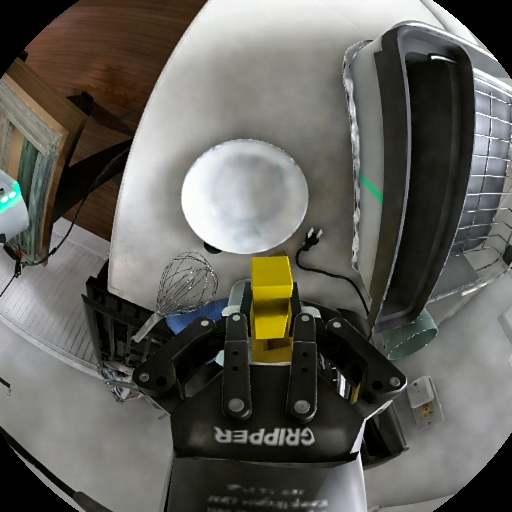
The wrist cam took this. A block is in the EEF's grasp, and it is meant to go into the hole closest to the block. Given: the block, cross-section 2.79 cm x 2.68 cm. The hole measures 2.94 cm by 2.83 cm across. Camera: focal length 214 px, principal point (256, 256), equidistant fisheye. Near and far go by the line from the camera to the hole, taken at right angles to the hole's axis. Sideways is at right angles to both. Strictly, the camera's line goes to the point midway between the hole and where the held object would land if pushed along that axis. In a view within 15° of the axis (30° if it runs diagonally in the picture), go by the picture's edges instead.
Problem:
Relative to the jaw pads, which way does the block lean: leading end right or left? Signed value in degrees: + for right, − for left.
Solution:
-1
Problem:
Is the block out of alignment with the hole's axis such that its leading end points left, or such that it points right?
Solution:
Left
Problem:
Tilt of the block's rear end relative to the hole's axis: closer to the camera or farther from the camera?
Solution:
Closer
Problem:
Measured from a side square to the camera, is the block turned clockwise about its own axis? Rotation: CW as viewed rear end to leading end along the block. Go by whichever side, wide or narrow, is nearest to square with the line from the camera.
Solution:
No
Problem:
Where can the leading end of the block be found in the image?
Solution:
(268, 326)
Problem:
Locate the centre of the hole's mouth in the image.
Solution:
(275, 336)
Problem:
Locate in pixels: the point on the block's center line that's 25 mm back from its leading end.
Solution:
(269, 313)
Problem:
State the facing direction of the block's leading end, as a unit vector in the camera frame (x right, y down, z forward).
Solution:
[0.03, 0.71, 0.70]
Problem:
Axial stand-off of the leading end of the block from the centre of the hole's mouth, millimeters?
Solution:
18.8 mm
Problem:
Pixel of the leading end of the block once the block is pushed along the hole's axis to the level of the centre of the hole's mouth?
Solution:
(275, 334)
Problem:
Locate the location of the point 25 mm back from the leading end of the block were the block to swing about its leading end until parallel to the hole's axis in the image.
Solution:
(258, 312)
